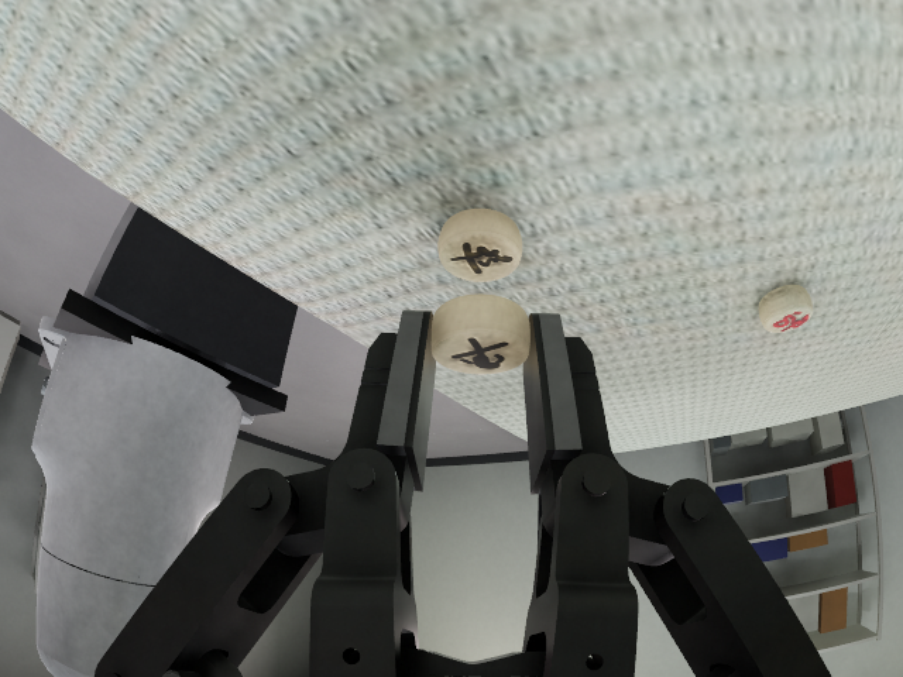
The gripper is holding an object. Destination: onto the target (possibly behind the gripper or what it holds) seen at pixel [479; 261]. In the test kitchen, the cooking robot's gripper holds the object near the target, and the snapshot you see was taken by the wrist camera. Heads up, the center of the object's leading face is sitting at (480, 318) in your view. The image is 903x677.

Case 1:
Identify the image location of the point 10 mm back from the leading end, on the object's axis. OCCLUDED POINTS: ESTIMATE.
(480, 353)
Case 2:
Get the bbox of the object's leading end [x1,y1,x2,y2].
[433, 291, 528, 340]
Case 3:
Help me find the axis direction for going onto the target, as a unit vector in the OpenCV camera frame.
[0.05, -0.89, 0.45]
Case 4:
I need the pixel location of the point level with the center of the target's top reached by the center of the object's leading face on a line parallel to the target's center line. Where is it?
(482, 247)
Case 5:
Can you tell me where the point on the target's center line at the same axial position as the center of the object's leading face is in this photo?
(478, 329)
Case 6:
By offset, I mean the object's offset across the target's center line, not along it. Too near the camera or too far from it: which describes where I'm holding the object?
Too near the camera.
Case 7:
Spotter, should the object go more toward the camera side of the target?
No
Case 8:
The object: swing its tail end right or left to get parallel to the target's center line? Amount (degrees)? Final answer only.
1 degree left
